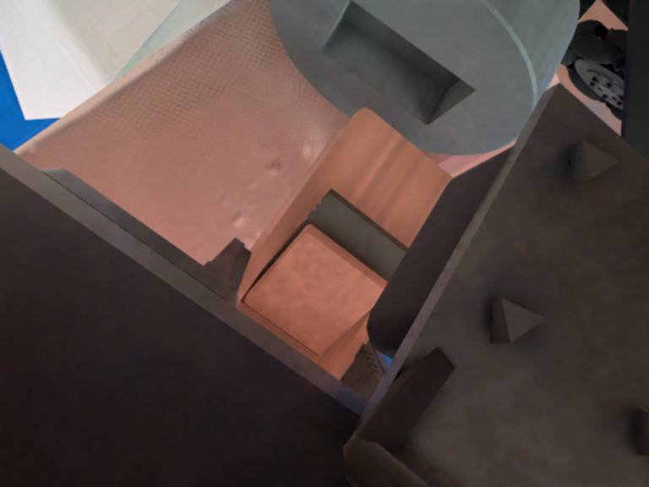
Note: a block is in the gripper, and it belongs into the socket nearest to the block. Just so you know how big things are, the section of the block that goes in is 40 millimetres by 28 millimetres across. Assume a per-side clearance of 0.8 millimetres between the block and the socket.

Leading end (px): (395, 157)
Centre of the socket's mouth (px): (392, 69)
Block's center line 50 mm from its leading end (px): (310, 283)
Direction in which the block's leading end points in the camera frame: [0.55, -0.80, 0.25]
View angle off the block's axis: 64 degrees
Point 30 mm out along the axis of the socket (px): (343, 152)
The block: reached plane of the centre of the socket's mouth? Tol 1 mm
No
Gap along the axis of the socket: 13.2 mm
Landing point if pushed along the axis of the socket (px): (413, 125)
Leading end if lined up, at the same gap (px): (371, 105)
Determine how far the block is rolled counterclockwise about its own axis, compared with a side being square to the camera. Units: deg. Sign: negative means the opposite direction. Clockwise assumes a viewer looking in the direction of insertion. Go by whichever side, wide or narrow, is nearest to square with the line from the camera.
-12
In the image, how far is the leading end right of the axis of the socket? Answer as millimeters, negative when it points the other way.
14.3
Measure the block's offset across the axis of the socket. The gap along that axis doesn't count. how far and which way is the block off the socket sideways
14.3 mm right
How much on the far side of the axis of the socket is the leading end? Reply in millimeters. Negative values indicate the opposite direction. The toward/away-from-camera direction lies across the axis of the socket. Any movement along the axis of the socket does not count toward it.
22.2
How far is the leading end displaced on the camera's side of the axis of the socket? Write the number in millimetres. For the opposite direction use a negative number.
-22.2
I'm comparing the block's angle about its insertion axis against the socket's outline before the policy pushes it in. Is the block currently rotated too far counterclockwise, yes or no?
No.
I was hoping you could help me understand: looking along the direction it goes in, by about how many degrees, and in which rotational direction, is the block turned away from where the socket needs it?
2° clockwise
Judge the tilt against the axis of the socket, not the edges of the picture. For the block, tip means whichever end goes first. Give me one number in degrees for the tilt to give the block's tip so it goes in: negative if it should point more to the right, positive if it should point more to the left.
+5°
